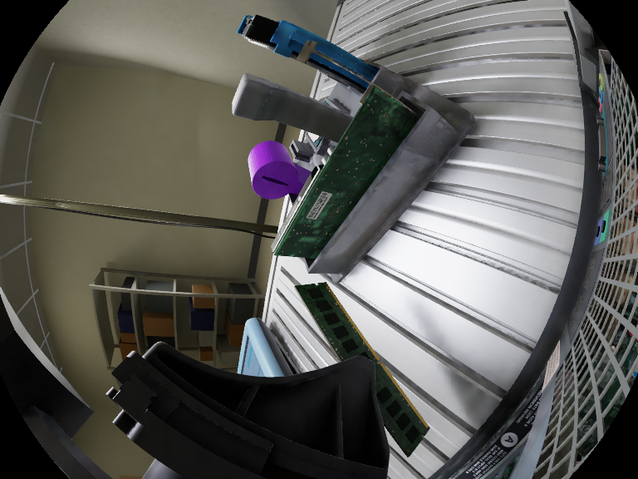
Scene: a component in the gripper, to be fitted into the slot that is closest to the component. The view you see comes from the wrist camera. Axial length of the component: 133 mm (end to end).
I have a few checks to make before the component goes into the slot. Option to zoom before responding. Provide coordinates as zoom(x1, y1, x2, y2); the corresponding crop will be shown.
zoom(160, 139, 500, 479)
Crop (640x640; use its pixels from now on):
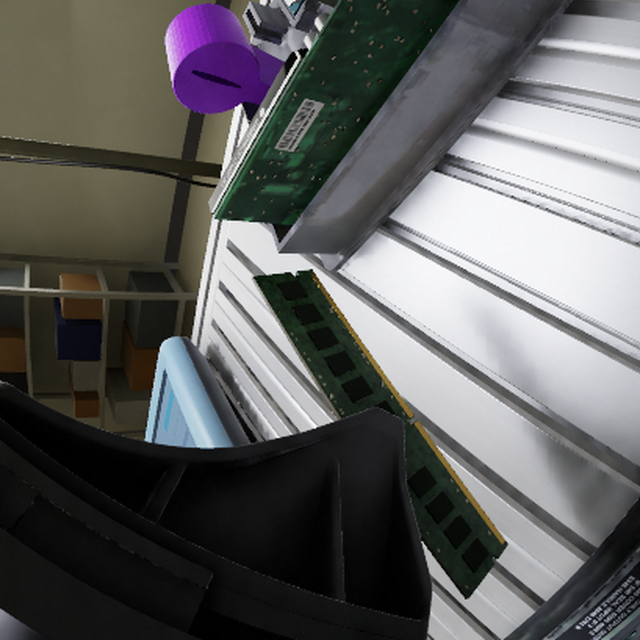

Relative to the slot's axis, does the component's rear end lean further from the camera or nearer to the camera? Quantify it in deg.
1.8° further

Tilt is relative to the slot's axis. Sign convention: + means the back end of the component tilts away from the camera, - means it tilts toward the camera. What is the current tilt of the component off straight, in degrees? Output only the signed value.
+1.8

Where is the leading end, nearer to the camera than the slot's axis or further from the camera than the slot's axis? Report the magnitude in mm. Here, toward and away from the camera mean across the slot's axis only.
0 mm

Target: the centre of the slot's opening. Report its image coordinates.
[217, 79]

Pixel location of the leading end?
[283, 273]

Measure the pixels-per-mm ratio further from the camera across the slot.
1.4

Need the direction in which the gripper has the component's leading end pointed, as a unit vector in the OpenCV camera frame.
[-0.50, -0.68, 0.54]

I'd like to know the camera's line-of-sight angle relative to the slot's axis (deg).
36.6

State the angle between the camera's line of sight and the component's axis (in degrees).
65.2

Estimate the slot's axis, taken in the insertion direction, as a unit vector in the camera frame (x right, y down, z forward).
[-0.31, -0.74, 0.60]

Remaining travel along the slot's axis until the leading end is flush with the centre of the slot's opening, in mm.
127 mm

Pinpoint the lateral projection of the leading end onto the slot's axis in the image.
[281, 274]

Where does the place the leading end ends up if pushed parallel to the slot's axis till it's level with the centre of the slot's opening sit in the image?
[218, 79]

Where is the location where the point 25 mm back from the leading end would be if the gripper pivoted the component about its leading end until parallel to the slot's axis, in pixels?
[304, 331]

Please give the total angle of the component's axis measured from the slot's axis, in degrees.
12.1
